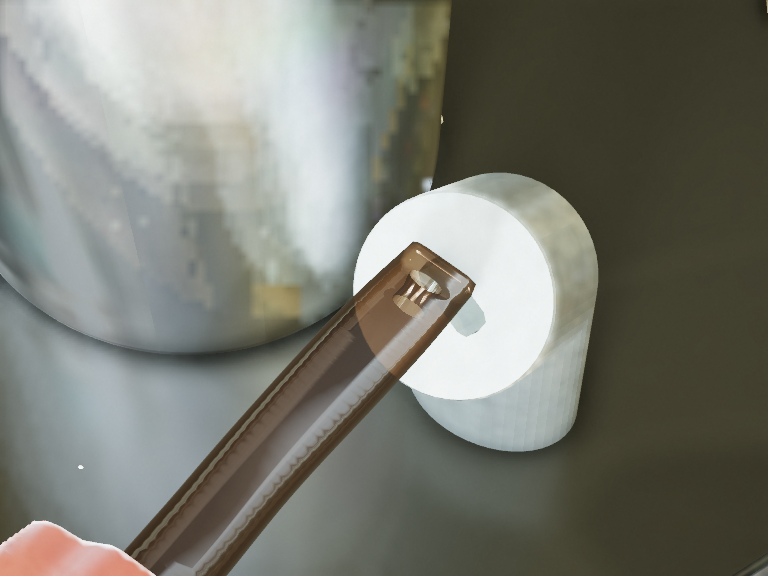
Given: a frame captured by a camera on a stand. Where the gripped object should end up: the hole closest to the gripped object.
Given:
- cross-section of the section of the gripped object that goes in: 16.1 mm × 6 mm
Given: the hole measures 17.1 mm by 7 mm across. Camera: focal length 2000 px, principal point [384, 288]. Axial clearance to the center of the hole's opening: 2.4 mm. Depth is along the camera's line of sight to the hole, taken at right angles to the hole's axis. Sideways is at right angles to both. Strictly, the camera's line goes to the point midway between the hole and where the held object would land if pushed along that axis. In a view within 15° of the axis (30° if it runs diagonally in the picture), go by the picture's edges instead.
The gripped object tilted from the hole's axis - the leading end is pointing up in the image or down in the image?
up
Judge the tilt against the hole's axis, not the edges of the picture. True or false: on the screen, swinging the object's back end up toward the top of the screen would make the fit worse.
False
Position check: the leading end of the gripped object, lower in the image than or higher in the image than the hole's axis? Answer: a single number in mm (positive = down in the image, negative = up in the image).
-5.8
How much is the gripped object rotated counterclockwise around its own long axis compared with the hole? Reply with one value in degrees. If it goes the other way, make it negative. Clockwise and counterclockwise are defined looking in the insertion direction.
17
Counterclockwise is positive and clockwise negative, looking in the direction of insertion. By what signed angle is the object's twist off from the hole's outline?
+17°
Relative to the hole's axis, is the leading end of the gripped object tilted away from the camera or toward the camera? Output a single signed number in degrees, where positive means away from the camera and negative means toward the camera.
3
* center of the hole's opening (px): [452, 296]
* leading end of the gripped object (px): [440, 269]
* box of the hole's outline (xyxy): [419, 258, 485, 335]
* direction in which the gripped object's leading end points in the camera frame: [0.25, -0.24, 0.94]
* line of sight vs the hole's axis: 21°
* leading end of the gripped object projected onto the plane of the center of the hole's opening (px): [444, 268]
